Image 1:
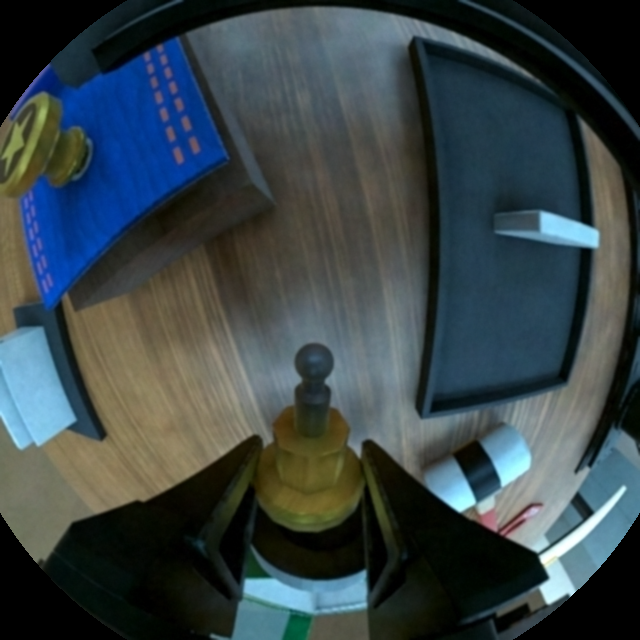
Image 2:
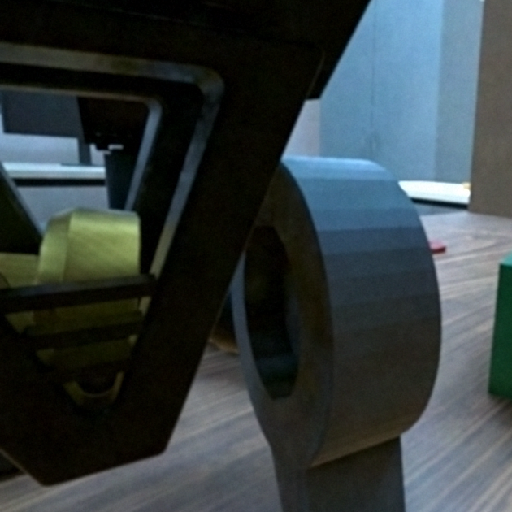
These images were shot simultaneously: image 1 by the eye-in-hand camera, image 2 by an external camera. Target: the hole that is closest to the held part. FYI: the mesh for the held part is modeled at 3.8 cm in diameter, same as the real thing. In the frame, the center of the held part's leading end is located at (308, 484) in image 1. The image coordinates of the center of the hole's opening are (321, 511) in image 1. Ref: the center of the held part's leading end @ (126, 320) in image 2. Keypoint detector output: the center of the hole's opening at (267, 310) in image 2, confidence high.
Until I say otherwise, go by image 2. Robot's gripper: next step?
Tilt the held part's tail end 8° toward the bottom of the picture and 2° to the far side, pivoting on its leading end. Shift the held part 1.8 mm toward the bottom of the picture and 6.7 mm to the far side. Then push it straight in.
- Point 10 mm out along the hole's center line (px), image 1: (322, 500)
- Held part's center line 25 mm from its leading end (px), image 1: (310, 445)
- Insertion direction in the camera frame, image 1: [-0.04, 0.96, 0.28]
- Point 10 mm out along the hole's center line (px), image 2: (219, 316)
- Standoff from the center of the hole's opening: 26.8 mm
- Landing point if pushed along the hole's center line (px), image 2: (275, 300)
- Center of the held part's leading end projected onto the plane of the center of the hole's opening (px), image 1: (307, 518)
